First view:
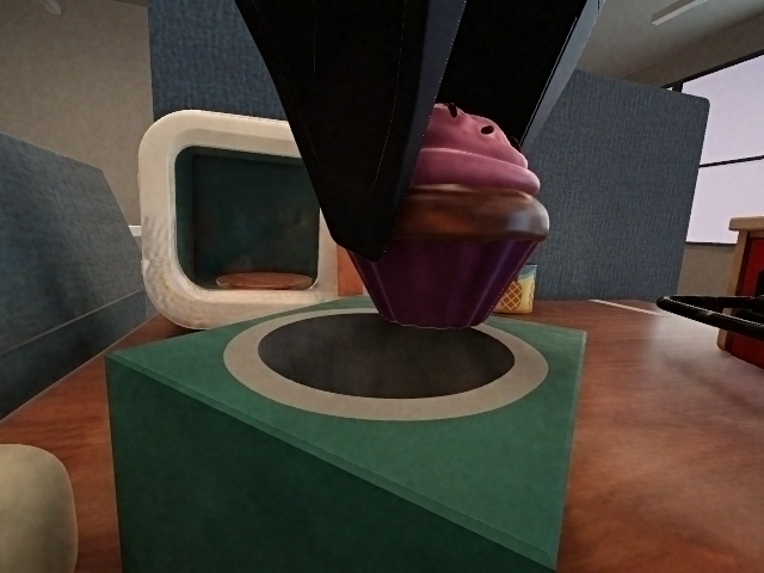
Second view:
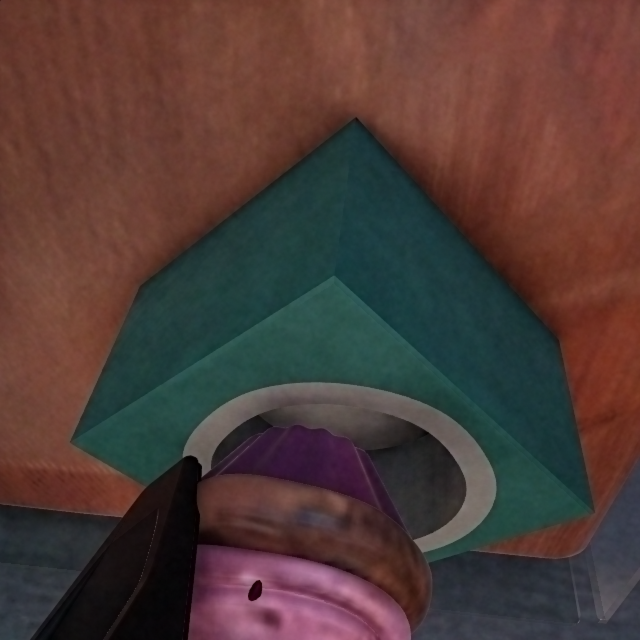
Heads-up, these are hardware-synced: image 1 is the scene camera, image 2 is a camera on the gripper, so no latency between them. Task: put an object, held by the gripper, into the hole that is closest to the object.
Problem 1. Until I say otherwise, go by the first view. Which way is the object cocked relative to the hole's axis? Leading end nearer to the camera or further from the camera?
nearer
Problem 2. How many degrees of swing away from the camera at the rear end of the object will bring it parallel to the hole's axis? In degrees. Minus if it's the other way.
-3
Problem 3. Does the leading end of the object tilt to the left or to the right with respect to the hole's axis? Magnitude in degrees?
1° right
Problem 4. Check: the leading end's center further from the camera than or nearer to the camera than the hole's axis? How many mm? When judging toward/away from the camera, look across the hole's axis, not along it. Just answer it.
11 mm further
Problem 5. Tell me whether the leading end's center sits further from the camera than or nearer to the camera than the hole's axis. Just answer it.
further
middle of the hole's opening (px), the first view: [386, 341]
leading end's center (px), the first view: [431, 318]
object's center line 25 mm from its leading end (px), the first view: [436, 221]
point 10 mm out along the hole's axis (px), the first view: [388, 300]
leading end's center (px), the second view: [309, 461]
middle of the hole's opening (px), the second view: [337, 485]
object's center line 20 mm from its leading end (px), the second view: [291, 551]
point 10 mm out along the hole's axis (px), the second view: [333, 525]
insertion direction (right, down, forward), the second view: [0.10, -0.69, 0.71]
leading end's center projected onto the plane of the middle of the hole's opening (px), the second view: [311, 446]
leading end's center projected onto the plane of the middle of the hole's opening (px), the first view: [430, 332]
